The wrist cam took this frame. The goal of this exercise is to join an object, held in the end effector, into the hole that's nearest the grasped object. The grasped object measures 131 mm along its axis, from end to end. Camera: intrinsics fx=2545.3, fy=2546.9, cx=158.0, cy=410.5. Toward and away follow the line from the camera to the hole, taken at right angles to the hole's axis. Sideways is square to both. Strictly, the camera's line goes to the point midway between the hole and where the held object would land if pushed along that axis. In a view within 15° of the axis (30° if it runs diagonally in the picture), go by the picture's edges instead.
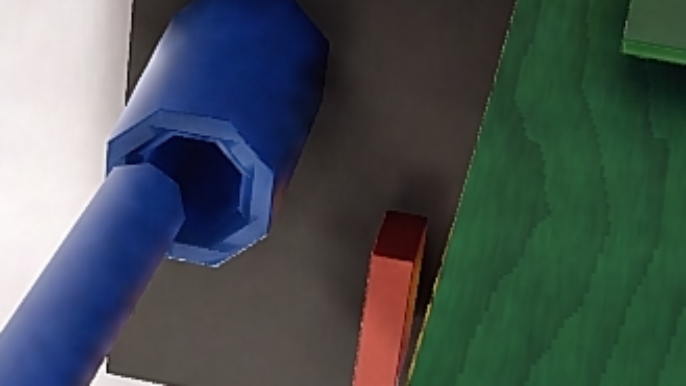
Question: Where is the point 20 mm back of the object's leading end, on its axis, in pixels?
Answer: (102, 265)

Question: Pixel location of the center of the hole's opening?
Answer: (188, 189)

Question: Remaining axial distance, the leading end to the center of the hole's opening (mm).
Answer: 3 mm

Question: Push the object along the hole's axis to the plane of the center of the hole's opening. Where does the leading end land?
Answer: (152, 182)

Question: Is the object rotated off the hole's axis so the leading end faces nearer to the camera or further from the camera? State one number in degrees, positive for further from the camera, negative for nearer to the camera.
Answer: 11

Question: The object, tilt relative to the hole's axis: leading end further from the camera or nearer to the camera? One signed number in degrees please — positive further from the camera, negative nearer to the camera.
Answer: 11

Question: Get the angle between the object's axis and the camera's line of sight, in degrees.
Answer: 23°

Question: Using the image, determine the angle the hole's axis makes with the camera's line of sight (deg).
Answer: 33°

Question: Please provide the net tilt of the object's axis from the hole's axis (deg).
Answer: 11°
